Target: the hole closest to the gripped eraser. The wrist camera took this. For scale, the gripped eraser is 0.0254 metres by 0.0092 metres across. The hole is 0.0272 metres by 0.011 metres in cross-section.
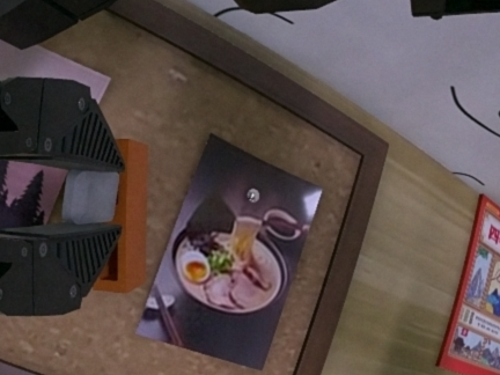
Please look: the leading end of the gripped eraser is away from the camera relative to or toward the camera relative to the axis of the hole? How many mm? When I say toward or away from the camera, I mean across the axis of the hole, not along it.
0 mm
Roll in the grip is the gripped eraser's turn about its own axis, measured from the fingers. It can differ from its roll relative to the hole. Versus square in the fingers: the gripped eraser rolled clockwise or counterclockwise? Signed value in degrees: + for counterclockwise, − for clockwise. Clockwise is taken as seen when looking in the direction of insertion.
-7
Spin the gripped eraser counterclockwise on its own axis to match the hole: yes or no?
yes
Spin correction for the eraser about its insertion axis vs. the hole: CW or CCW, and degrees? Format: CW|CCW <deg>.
CCW 8
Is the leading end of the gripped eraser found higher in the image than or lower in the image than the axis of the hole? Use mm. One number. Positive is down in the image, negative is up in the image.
9
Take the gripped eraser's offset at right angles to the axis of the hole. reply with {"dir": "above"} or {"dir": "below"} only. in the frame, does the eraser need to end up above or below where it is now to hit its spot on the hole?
{"dir": "above"}
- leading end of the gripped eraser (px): [109, 195]
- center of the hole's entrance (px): [109, 178]
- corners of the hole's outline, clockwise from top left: [100, 152], [119, 152], [118, 205], [98, 204]
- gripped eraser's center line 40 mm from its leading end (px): [74, 197]
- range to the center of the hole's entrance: 24.2 cm
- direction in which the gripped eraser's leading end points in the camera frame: [0.06, -0.03, 1.00]
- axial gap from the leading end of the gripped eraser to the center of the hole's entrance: 0 mm
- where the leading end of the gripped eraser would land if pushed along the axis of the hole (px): [109, 195]
